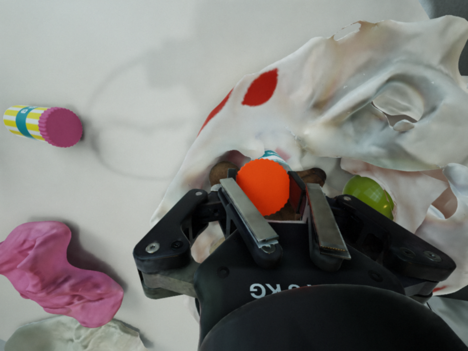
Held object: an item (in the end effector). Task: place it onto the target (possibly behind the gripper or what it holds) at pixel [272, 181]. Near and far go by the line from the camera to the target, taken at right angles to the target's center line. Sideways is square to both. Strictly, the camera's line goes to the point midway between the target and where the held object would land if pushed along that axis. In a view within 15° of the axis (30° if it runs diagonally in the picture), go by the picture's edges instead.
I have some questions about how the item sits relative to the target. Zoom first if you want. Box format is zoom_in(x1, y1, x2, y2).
zoom_in(200, 120, 320, 240)
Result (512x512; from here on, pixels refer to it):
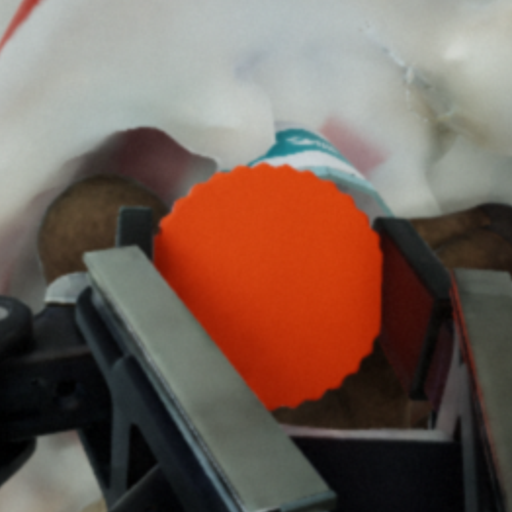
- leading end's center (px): (261, 284)
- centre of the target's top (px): (310, 261)
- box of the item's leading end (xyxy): [142, 166, 378, 403]
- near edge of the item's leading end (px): (212, 175)
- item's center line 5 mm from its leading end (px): (265, 285)
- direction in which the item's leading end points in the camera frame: [-0.03, 0.02, 1.00]
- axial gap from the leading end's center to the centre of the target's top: 20.4 mm
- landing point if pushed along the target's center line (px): (249, 242)
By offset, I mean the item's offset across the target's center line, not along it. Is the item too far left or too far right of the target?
left
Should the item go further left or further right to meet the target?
right
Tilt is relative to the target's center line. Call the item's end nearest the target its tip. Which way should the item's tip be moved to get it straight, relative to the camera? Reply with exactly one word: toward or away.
toward
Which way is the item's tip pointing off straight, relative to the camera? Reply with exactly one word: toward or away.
away
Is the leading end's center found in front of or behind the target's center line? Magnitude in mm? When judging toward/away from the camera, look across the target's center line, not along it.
in front, 10.5 mm
